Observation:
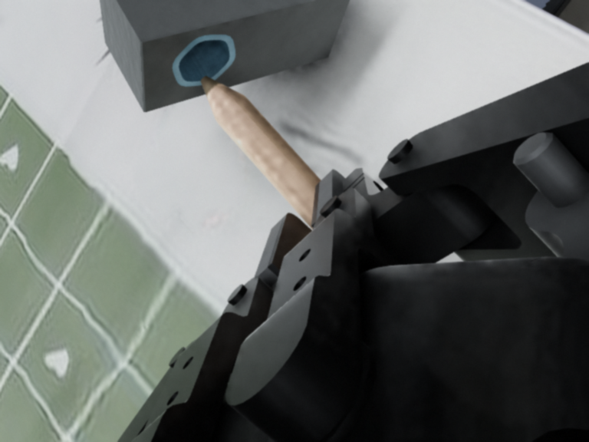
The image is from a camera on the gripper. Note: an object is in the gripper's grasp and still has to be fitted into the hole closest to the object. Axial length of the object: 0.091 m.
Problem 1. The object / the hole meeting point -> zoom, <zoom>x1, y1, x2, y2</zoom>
<zoom>110, 20, 300, 210</zoom>
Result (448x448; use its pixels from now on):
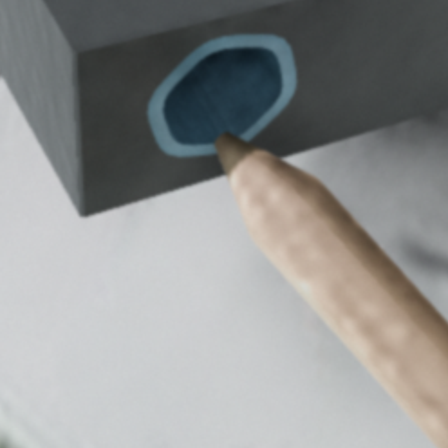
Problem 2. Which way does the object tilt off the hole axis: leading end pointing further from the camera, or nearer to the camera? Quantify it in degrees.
12 degrees nearer
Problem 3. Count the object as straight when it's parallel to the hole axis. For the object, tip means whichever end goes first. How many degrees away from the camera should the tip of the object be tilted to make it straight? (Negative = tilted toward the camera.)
12°
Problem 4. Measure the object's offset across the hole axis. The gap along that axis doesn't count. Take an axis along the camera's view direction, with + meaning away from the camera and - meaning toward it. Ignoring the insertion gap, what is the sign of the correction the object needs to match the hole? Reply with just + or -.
-
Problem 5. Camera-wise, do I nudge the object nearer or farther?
nearer
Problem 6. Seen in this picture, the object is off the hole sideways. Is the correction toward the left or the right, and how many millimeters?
Toward the right, 3.1 mm
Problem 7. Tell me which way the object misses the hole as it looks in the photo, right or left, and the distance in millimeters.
Left, 3.1 millimeters
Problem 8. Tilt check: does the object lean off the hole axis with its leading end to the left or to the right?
left
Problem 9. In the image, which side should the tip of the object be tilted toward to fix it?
Right
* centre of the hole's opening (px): [224, 97]
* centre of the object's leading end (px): [221, 139]
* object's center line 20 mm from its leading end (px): [321, 250]
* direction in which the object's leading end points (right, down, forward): [-0.66, -0.74, 0.09]
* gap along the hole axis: 3.2 mm
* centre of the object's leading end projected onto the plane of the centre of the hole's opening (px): [211, 121]
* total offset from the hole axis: 4.1 mm
